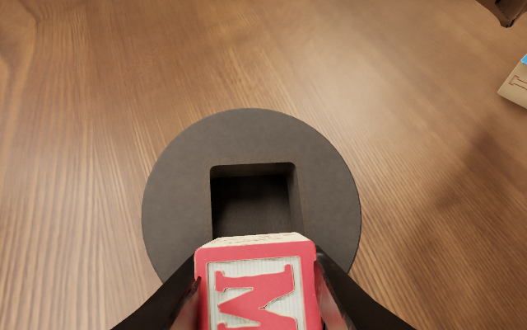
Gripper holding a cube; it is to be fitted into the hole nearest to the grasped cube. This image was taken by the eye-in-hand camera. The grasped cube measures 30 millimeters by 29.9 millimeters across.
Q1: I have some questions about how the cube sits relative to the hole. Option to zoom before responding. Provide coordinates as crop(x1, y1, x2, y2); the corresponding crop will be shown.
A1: crop(110, 30, 410, 330)
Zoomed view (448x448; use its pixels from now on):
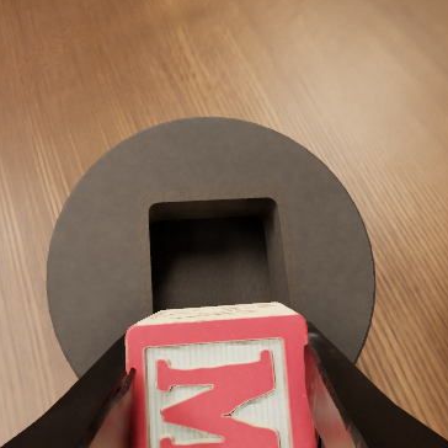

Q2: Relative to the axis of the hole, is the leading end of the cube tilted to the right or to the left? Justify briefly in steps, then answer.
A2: Leading end at [224, 374]
30 mm back along its center line: [221, 413]
If it were straight, that would be at [249, 381]
The difference has a component of 27.7 px to the left
At about 6.13 px/mm, that's 27.7 / 6.13 = 4.5 mm
Its rear end leans asin(4.5 / 30) = 9° that way, so its leading end points to the right
=> right

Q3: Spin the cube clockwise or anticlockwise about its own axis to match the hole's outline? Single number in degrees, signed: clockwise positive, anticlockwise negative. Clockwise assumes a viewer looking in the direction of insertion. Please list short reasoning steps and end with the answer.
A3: Across its leading end, its midline runs from [156, 379] to [291, 369]
Matched to the hole, that would run from [156, 380] to [291, 368]
So it's rolled about 1° clockwise
=> -1

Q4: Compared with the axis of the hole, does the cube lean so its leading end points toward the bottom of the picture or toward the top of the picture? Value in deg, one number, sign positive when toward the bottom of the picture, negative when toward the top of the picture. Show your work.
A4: Leading end at [224, 374]
30 mm back along its center line: [221, 413]
If it were straight, that would be at [249, 381]
The difference has a component of 32.1 px toward the bottom of the picture
At about 6.69 px/mm, that's 32.1 / 6.69 = 4.8 mm
Its rear end leans asin(4.8 / 30) = 9° that way, so its leading end points toward the top of the picture
=> -9

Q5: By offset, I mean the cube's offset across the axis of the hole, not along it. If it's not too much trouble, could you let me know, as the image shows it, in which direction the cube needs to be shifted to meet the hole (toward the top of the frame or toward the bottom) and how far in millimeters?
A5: Toward the top of the frame, 26.8 mm
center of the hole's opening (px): [219, 264]
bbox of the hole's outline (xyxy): [147, 196, 293, 340]
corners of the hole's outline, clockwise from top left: [147, 202], [276, 196], [293, 327], [154, 340]
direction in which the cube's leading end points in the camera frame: [0.00, 0.15, 0.99]

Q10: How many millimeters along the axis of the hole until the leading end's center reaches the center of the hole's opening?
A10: Can't tell exactly when looking along the axis: roughly 1 to 15 mm. A side view would settle it.
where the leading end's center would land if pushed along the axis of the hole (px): [217, 372]
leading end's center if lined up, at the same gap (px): [225, 255]
